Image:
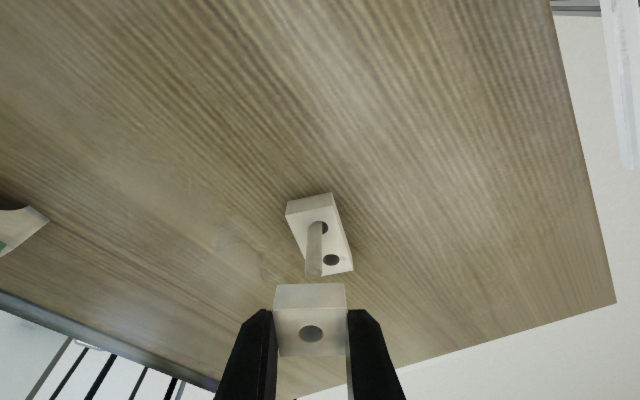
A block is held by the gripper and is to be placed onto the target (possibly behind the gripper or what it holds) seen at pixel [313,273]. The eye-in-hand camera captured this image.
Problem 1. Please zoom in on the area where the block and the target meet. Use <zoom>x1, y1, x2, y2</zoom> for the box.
<zoom>270, 240, 390, 360</zoom>
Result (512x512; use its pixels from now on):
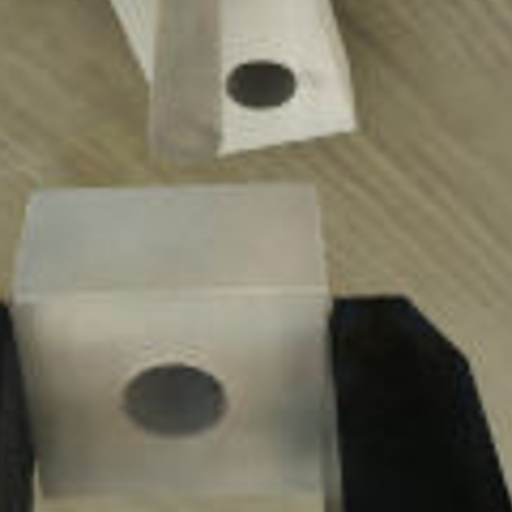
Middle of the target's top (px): [185, 143]
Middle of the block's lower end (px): [178, 284]
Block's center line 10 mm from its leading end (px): [176, 360]
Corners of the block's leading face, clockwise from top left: [29, 186], [315, 177], [314, 372], [55, 380]
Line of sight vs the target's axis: 51°
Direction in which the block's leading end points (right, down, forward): [-0.01, -0.42, 0.91]
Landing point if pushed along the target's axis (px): [182, 164]
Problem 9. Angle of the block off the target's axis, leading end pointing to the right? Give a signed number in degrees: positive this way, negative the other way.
0
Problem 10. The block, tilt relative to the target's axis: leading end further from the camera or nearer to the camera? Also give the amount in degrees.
11° further
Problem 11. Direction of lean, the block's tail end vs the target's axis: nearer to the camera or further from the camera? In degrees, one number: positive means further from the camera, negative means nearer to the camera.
-11
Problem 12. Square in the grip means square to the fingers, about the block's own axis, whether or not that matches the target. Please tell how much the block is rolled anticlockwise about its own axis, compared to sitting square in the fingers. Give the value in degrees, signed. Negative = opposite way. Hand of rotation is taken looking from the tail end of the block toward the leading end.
1
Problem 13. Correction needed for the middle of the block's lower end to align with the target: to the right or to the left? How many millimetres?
0 mm
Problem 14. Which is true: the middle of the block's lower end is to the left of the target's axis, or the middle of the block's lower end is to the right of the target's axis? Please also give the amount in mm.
0 mm
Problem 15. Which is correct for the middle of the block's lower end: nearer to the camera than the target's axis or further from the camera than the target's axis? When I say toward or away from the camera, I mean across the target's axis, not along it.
Further
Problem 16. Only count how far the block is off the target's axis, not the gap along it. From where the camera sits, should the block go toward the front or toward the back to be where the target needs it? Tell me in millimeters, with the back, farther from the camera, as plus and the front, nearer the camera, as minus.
-4 mm
